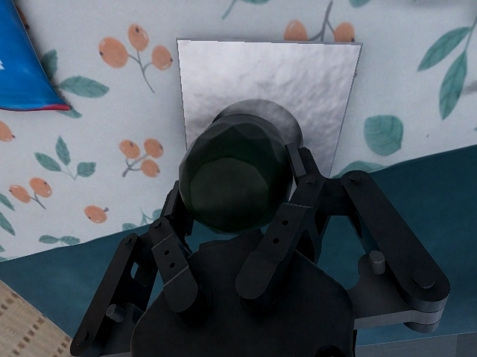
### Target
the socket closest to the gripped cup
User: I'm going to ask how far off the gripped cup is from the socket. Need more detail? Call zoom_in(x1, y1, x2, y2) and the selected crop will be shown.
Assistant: zoom_in(110, 0, 360, 250)
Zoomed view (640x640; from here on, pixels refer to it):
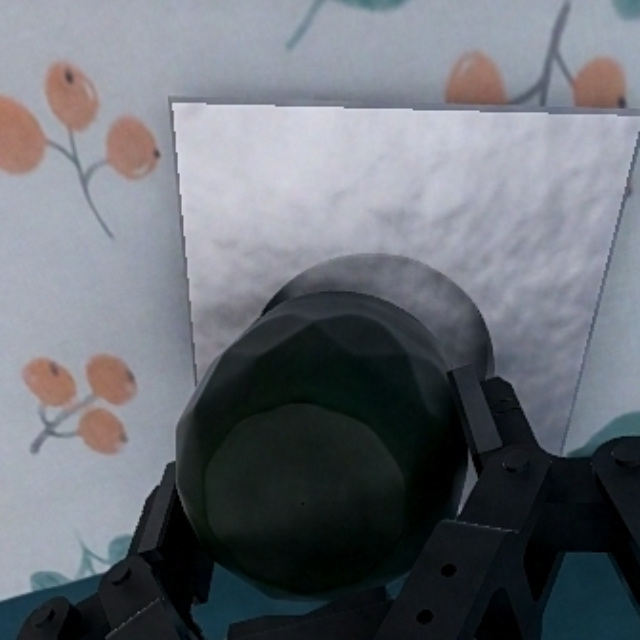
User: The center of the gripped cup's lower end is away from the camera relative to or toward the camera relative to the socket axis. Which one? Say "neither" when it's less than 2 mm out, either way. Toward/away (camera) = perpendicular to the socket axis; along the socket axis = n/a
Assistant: away
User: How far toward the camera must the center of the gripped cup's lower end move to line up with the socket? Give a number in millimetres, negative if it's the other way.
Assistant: 8.7
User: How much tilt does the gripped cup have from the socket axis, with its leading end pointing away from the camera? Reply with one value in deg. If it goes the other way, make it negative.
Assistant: 10
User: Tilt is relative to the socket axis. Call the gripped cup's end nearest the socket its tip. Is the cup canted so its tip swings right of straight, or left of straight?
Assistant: Right
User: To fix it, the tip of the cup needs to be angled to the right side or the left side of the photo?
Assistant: It needs to be angled to the left side.
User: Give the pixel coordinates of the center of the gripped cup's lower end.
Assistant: (337, 416)
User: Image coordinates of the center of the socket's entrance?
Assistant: (368, 380)
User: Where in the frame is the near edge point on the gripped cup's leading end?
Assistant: (340, 289)
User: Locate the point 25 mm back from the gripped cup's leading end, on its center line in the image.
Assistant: (327, 440)
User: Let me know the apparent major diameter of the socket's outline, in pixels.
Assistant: 248 px
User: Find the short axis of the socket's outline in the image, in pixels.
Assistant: 230 px
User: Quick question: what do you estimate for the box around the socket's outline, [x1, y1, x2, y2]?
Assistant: [246, 253, 494, 484]
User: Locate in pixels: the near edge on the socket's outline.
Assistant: (373, 252)
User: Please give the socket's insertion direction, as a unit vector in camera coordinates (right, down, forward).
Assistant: [0.05, -0.49, 0.87]
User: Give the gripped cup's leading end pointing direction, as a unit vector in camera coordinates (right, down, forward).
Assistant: [0.12, -0.34, 0.93]
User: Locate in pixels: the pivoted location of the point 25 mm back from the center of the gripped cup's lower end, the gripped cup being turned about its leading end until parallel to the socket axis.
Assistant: (334, 454)
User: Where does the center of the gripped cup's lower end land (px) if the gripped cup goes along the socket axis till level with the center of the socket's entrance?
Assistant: (337, 404)
